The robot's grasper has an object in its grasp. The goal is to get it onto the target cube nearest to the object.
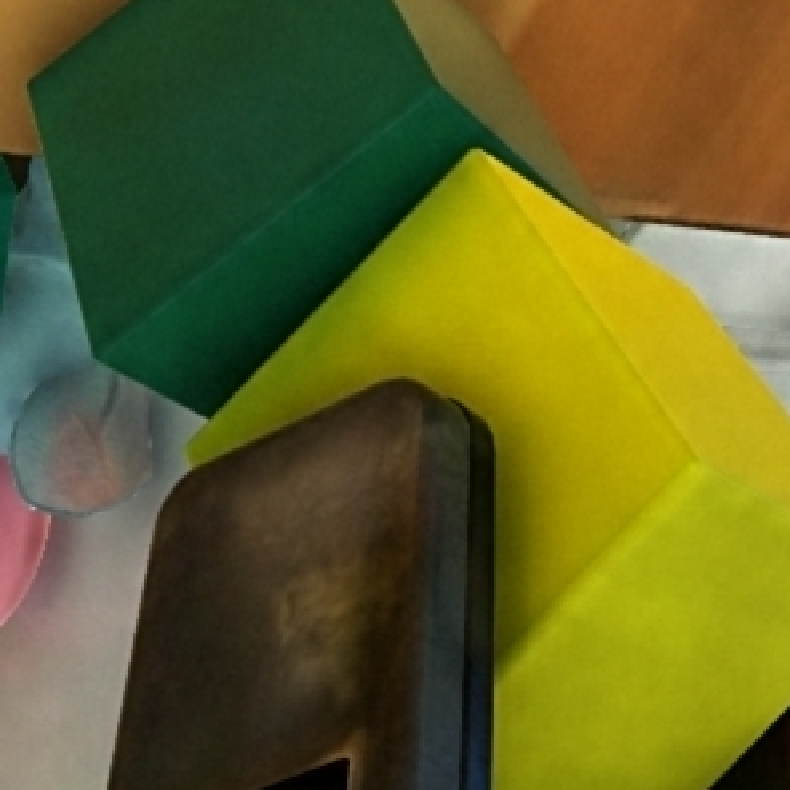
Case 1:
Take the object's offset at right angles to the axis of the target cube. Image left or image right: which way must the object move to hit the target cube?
Image left
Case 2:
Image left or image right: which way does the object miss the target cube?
Image right
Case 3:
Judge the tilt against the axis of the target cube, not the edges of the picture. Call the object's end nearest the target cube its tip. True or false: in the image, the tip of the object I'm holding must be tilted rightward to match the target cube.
True
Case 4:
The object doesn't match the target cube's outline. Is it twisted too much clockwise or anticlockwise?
anticlockwise
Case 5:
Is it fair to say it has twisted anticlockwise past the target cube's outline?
Yes
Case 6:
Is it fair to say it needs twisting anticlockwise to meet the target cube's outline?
No
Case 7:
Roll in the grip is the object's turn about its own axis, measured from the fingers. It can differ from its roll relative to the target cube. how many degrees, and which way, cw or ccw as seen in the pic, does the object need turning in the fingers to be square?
3° cw
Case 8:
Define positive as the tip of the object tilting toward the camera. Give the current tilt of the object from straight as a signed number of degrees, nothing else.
-2
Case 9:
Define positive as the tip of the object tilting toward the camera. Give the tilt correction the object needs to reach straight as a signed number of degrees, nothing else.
2
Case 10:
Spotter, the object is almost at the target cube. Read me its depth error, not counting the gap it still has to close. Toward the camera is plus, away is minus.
-6.5 mm
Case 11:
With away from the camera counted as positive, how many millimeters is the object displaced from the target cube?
6.5 mm
